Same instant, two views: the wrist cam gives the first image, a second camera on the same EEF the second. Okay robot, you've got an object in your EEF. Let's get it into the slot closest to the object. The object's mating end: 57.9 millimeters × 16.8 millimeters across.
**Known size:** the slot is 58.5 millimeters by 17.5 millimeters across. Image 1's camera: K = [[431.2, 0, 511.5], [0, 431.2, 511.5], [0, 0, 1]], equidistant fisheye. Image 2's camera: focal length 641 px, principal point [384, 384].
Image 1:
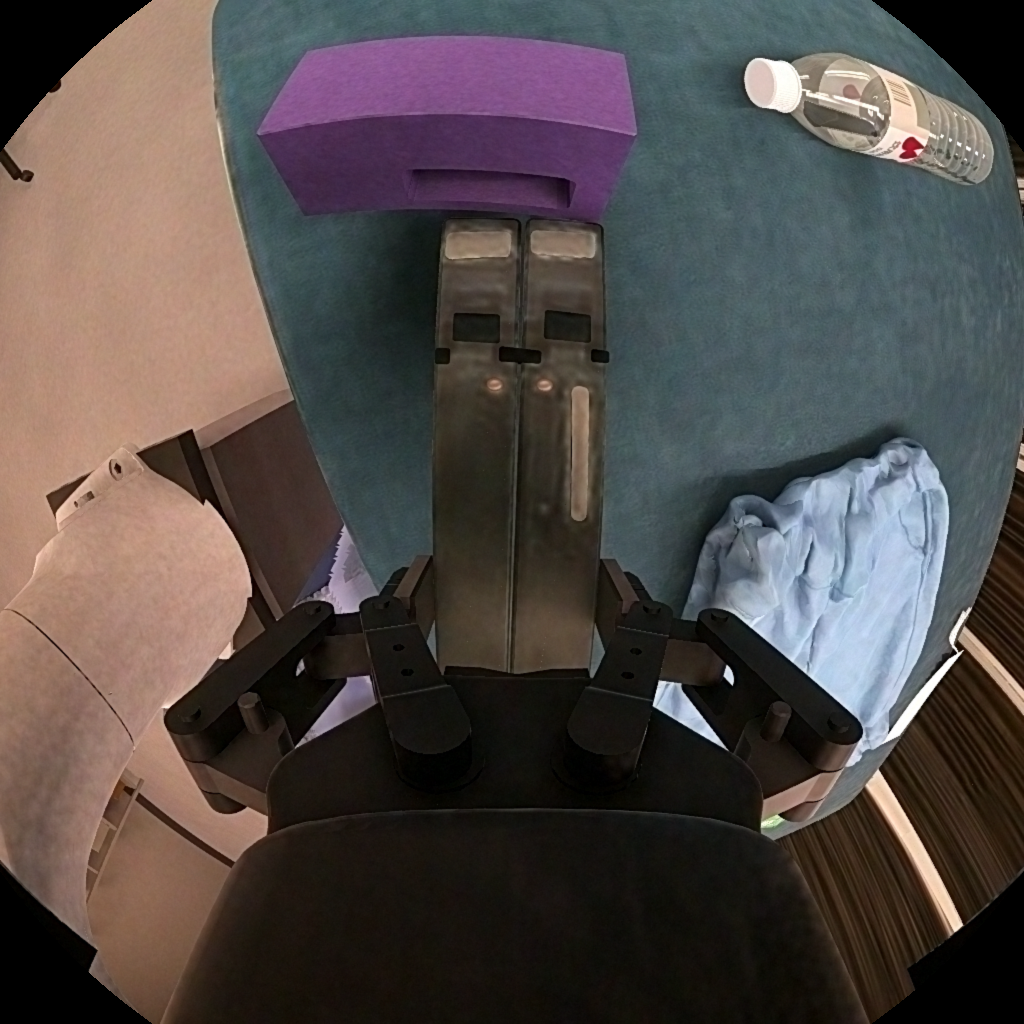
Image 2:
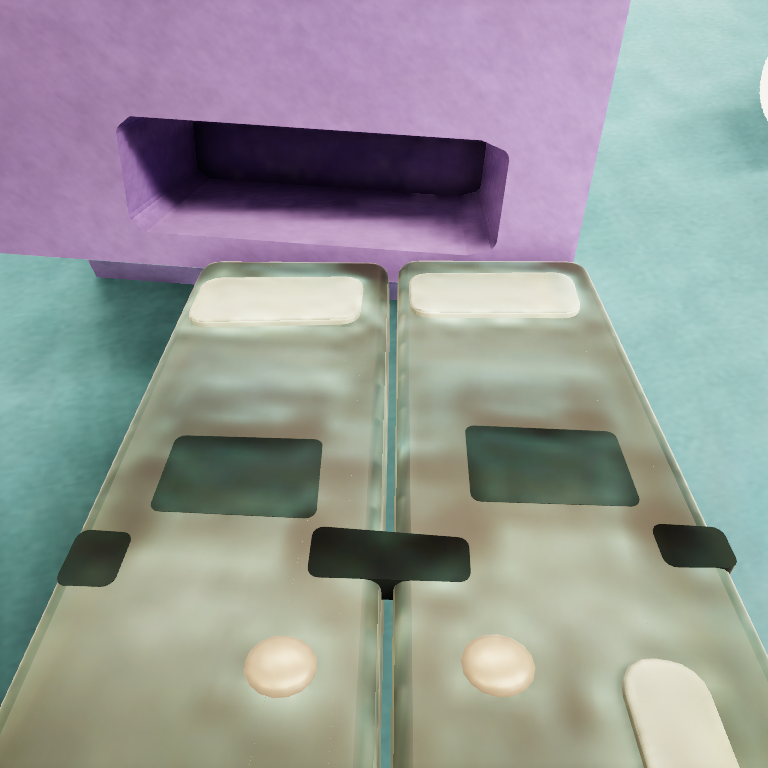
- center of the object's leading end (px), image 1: [523, 225]
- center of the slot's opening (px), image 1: [488, 187]
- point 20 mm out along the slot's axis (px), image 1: [482, 229]
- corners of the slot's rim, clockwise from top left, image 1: [400, 169], [577, 180], [568, 210], [407, 200]
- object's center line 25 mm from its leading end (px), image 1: [521, 284]
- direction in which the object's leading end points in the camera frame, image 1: [0.03, -0.99, -0.15]
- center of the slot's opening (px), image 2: [311, 189]
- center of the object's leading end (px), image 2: [392, 299]
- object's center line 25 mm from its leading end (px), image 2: [390, 403]
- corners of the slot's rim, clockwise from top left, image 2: [113, 115], [512, 142], [494, 257], [131, 231]
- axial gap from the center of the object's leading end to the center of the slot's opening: 5.1 mm
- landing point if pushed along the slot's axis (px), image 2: [394, 286]
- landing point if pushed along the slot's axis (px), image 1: [523, 215]
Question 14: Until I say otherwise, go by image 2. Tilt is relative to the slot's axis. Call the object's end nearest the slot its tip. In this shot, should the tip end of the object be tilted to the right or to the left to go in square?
It should be tilted to the right.
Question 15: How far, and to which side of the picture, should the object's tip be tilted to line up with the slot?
4° to the right
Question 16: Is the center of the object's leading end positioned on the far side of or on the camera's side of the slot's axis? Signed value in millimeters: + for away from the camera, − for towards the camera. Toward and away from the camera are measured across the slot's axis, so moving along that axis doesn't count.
11.2
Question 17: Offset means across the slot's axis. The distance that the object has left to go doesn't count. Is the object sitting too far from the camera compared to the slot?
Yes
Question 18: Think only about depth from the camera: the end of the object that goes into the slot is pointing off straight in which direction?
Toward the camera
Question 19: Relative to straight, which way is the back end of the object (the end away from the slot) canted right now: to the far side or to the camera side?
Far side
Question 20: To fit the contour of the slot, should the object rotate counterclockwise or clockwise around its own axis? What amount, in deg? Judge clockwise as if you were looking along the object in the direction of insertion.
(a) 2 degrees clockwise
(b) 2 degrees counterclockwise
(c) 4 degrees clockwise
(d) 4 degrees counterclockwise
c
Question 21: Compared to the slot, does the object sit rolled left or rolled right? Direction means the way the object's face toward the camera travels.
left
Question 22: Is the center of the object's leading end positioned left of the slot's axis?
no
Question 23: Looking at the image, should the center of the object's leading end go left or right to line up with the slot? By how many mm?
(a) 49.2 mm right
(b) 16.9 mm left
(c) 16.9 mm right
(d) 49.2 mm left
b
